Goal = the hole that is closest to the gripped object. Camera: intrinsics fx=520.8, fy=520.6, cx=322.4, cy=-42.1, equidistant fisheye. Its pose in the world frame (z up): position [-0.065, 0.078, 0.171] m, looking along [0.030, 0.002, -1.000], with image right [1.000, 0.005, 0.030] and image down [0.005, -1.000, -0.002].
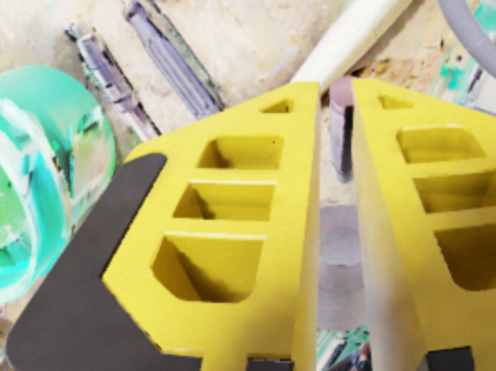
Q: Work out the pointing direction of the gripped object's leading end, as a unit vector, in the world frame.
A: [0.04, -0.77, -0.64]

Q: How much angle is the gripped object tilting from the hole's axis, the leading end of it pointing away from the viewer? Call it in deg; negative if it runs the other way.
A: 10

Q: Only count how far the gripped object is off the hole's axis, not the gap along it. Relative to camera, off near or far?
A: Far

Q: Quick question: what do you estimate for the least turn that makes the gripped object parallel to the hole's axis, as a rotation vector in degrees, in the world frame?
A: [-10, 1, -2]

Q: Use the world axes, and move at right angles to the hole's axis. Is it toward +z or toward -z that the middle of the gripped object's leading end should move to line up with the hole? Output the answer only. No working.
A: +z

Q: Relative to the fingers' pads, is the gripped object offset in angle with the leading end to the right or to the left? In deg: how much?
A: 0 deg
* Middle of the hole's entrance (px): [342, 246]
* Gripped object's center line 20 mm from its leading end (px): [346, 138]

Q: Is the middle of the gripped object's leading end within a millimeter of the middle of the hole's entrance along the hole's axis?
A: No
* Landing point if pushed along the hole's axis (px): [341, 215]
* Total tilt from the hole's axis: 10 deg
